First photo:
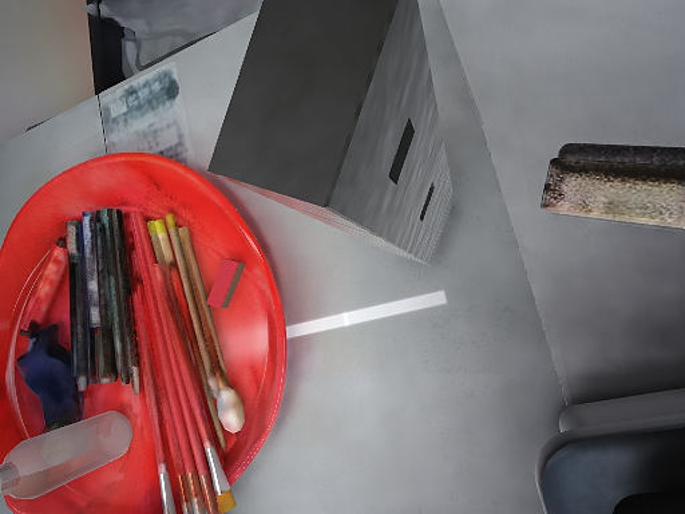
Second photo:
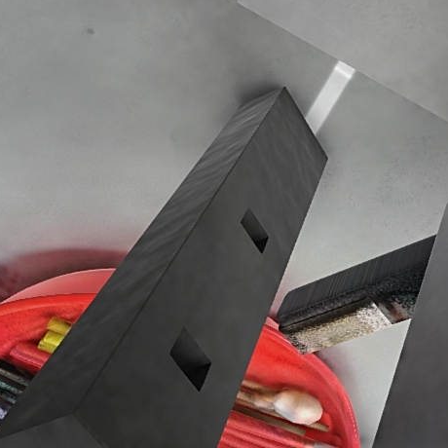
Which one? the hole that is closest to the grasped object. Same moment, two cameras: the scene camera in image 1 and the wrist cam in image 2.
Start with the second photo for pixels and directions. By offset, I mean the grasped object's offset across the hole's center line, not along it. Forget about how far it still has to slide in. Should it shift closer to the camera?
No
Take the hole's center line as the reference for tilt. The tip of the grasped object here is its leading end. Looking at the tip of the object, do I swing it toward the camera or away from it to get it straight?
Toward
